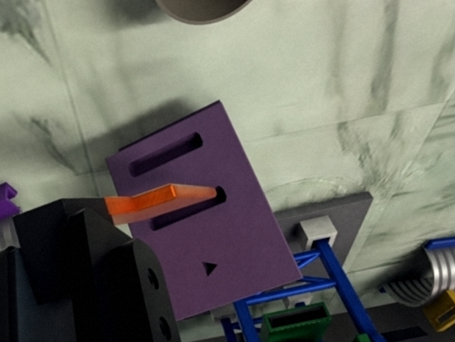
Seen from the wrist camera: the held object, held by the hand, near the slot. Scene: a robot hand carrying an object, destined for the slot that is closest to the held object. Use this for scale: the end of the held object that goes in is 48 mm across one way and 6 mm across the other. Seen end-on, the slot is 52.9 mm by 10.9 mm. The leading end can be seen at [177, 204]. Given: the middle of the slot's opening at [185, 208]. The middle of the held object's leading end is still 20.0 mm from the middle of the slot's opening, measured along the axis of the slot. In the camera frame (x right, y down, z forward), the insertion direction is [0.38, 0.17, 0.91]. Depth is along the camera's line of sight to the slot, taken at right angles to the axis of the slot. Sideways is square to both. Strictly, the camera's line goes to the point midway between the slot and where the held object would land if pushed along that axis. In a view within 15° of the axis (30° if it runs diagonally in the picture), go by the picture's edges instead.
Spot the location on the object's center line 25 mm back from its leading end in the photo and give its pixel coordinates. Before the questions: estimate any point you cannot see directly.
[166, 205]
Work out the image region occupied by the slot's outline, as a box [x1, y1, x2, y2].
[145, 184, 228, 232]
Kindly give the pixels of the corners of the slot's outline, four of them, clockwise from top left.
[145, 216], [221, 184], [228, 200], [151, 232]
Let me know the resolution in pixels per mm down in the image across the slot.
1.6
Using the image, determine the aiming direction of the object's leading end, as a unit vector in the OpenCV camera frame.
[0.36, 0.01, 0.93]
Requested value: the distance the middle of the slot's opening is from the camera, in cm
26.9 cm
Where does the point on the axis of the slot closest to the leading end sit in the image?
[177, 204]
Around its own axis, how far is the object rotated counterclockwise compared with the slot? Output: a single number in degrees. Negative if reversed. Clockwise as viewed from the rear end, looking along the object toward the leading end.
-5
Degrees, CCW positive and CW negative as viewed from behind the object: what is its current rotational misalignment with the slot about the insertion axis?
-5°
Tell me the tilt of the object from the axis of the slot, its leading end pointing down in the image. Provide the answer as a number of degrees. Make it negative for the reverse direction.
-8
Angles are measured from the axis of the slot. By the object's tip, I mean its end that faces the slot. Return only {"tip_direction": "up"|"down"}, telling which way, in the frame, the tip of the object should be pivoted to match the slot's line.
{"tip_direction": "down"}
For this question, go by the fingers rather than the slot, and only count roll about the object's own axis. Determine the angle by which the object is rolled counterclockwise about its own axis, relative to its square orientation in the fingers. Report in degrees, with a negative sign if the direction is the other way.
-6
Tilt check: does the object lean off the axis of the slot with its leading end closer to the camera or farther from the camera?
farther
